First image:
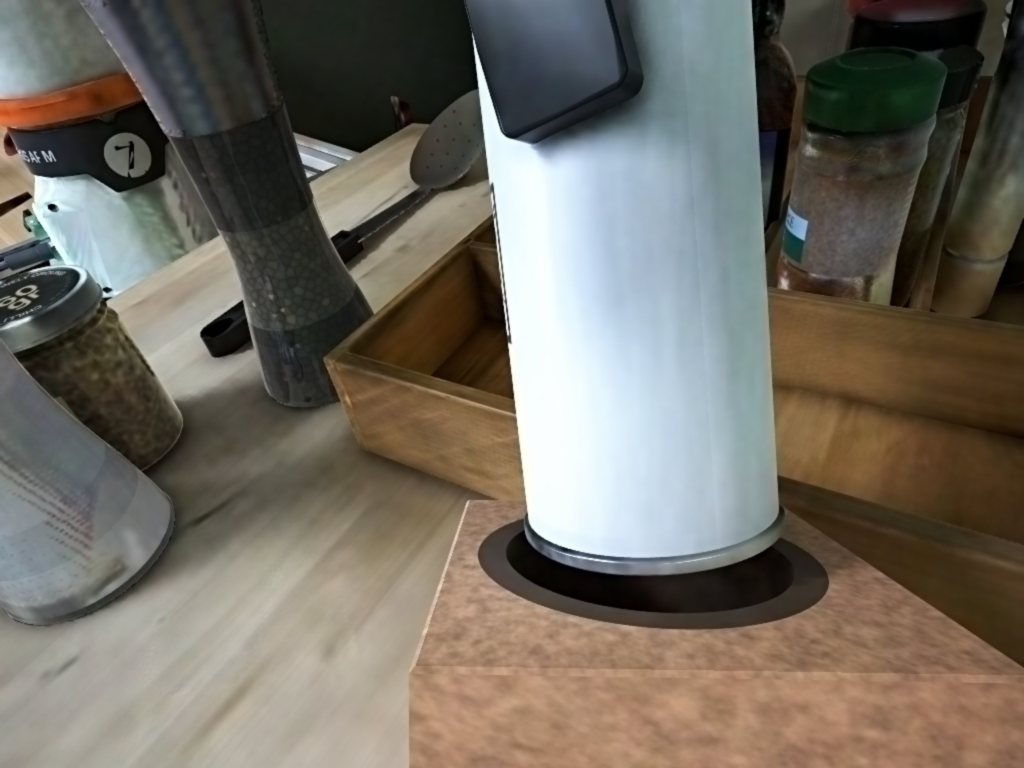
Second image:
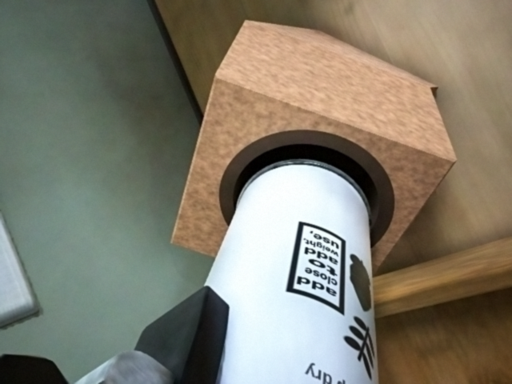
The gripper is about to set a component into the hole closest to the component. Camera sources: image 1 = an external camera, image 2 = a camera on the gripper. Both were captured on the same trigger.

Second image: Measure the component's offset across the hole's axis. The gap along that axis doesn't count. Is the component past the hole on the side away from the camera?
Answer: Yes
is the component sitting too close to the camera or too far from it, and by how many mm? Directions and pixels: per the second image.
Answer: too far from the camera, 0.9 mm
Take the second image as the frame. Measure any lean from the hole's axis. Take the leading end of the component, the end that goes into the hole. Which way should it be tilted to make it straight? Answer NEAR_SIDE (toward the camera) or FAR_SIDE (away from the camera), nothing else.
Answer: NEAR_SIDE
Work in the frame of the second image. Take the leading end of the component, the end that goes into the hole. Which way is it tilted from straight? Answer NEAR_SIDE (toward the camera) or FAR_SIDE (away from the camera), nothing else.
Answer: FAR_SIDE
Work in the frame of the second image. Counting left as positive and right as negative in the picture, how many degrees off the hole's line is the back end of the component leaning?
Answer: 2°
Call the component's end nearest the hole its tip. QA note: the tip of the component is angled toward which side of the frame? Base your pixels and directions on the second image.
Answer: Right
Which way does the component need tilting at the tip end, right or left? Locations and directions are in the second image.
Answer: Left
